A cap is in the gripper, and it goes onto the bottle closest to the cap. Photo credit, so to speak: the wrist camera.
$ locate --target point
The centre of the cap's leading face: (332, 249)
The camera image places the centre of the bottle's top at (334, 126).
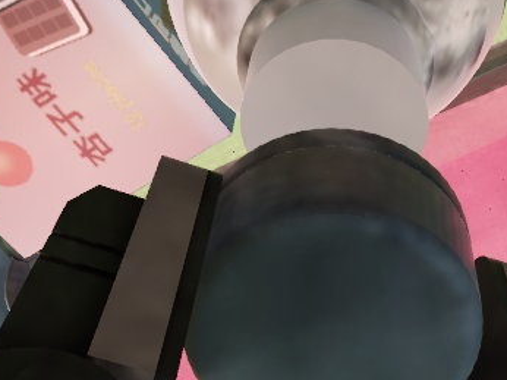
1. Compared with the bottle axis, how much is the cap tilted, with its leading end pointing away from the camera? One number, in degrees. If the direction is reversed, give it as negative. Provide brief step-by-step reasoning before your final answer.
If it were straight, the cap would be seen about 36° from end-on
It's seen about 32° from end-on
Its back end leans 36 - 32 = 4° closer to the camera, so its leading end points farther from the camera
=> 4
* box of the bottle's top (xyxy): [239, 38, 428, 204]
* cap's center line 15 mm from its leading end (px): (332, 327)
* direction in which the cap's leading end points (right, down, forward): [-0.02, -0.48, 0.87]
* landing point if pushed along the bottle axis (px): (333, 126)
